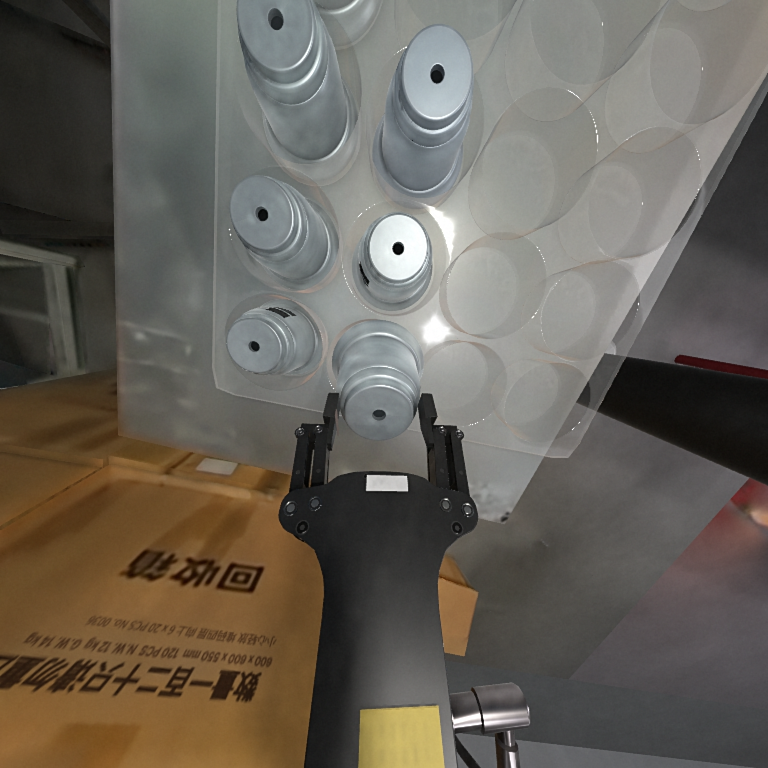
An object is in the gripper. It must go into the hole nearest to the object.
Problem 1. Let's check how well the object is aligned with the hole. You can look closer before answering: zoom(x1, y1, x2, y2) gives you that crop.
zoom(300, 290, 470, 460)
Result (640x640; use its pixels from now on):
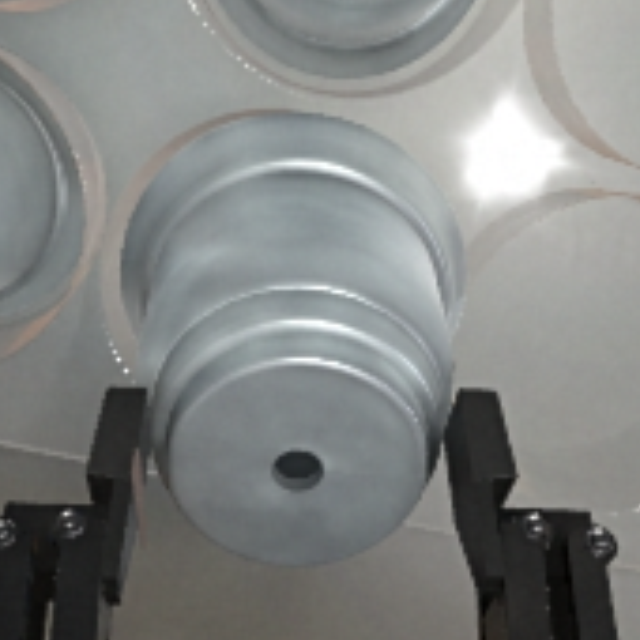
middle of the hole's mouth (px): (272,288)
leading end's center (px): (294,283)
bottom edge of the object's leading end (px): (295,424)
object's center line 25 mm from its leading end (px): (295,327)
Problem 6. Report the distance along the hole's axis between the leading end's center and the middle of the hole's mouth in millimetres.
Unclear from nearly end-on: roughly 12 to 37 mm. A side view would help.
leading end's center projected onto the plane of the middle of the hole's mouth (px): (294,269)
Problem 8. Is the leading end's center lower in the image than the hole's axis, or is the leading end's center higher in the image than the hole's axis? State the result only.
higher
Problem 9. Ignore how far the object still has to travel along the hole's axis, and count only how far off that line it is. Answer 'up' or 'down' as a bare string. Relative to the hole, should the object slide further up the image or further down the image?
down
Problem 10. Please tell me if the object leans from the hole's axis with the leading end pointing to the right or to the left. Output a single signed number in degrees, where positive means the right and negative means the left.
0
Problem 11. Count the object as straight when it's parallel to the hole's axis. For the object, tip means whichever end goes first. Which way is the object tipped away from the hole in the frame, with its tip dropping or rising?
rising
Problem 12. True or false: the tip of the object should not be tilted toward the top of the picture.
True
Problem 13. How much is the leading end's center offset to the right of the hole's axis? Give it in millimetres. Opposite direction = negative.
+6.6
